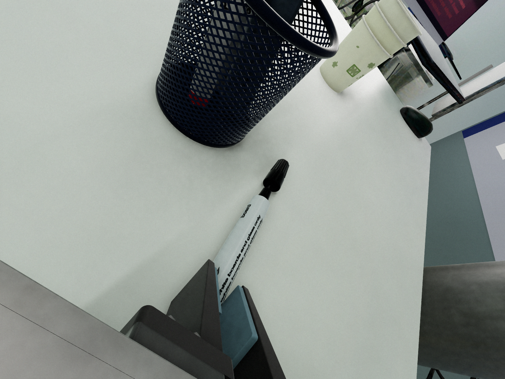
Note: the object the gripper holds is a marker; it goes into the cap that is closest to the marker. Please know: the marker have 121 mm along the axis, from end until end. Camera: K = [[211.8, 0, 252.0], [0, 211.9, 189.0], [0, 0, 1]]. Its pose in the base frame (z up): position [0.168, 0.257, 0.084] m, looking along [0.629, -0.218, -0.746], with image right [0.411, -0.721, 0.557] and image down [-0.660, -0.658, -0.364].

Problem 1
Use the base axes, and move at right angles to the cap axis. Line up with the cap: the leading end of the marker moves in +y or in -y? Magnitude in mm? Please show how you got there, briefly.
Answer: Move right ≈ 1.0 mm, along [0.00, -0.93, 0.36]
Move away from the camera ≈ -1.3 mm, along [0.00, -0.36, -0.93]
y: 1.0 × -0.93 + -1.3 × -0.36 = -0.5 mm
So: -y, 0.5 mm
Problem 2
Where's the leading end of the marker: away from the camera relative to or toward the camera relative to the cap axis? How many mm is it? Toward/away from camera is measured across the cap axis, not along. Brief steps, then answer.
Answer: Leading end at (269,186), cap at (271,185)
Gap along the axis ≈ 0.9 mm
Pushed straight in, it lands at (269,185)
Its miss has a component of 1.0 px away from the camera
Scale that way ≈ 0.79 px/mm
Offset = 1.0 / 0.79 = 1.3 mm
So: away, 1.3 mm
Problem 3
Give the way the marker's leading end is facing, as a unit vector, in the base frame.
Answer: [1.00, 0.00, -0.03]
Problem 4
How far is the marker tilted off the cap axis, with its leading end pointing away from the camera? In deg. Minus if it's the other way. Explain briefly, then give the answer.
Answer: If it were straight, the marker would be seen about 48° from end-on
It's seen about 46° from end-on
Its back end leans 48 - 46 = 2° toward the camera, so its leading end points away from the camera
So: 2
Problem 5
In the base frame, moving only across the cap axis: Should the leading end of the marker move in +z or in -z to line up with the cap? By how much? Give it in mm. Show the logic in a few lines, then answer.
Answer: Move right ≈ 1.0 mm, along [0.00, -0.93, 0.36]
Move away from the camera ≈ -1.3 mm, along [0.00, -0.36, -0.93]
z: 1.0 × 0.36 + -1.3 × -0.93 = 1.6 mm
So: +z, 1.6 mm
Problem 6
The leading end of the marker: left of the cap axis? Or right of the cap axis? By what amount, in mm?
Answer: left, 1.0 mm
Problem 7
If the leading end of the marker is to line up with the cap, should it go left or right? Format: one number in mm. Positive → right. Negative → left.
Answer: 1.0
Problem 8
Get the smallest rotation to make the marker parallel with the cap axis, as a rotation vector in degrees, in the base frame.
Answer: [0, -2, 0]
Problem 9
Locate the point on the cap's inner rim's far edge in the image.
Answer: (268,189)
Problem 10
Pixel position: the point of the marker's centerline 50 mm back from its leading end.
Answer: (244,231)
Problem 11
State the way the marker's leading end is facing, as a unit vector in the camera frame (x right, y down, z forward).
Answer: [0.40, -0.65, 0.65]
